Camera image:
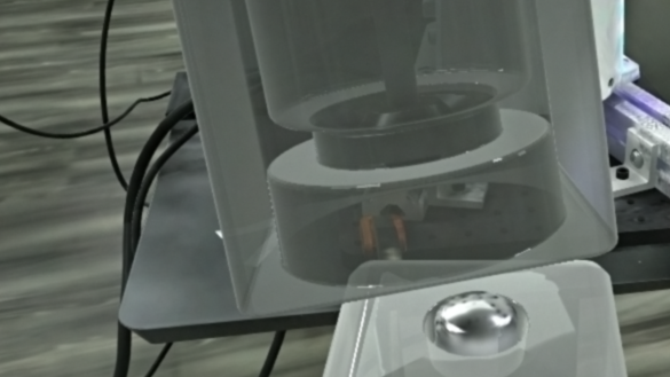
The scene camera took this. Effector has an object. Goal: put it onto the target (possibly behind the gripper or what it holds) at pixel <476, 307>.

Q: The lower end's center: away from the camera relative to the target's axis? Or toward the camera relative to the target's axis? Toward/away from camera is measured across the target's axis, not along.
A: Toward

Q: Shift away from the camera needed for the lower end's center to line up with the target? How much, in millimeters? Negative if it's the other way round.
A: 2.4

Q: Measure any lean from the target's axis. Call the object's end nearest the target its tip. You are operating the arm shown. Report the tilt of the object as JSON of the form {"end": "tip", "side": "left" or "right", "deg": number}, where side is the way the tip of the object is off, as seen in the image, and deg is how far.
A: {"end": "tip", "side": "right", "deg": 7}

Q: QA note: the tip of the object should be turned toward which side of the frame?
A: Left

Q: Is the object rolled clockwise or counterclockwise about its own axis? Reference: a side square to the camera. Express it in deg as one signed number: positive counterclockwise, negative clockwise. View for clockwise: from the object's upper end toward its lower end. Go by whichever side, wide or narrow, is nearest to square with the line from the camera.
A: 0

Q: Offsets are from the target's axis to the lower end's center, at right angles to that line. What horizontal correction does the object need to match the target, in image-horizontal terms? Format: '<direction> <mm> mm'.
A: right 7.4 mm

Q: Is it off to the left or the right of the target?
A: left

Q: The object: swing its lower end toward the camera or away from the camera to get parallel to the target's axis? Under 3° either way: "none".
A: Away

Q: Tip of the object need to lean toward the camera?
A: No
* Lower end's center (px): (424, 228)
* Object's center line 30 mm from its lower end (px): (390, 21)
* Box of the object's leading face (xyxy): [236, 160, 625, 326]
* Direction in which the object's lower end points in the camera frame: [0.13, 0.96, 0.23]
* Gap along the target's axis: 15.8 mm
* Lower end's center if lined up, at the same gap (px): (475, 217)
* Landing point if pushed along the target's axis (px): (428, 318)
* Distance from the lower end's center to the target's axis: 7.7 mm
